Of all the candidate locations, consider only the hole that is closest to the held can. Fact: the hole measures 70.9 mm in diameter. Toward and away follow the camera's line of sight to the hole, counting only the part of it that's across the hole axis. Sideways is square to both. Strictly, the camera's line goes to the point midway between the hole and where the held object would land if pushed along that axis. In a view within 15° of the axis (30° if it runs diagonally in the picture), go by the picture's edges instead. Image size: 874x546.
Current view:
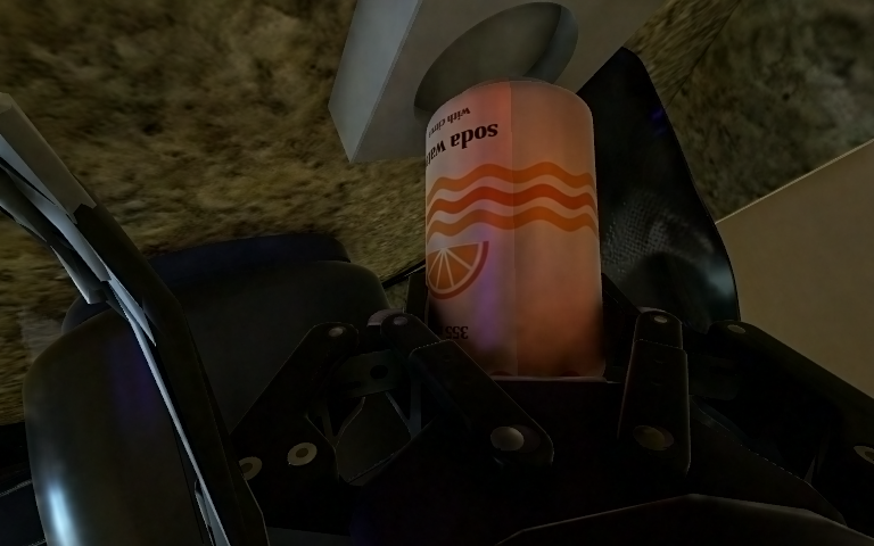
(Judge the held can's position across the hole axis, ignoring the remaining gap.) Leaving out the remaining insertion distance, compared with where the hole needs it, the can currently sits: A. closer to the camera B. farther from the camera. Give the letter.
B

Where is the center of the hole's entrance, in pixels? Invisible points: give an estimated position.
[494, 82]

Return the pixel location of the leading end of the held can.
[506, 109]

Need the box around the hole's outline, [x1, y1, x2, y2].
[413, 2, 578, 138]

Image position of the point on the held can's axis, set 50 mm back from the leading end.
[508, 227]

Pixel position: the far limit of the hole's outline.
[512, 117]

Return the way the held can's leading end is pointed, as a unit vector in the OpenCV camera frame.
[0.00, -0.99, 0.13]

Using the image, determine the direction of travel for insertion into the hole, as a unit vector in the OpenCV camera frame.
[-0.38, -0.90, 0.20]

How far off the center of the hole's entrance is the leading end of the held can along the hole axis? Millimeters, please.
10 mm

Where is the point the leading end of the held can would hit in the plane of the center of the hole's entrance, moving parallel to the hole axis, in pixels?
[495, 89]

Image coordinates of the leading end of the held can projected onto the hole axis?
[505, 103]

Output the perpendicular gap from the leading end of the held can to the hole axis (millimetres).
5 mm
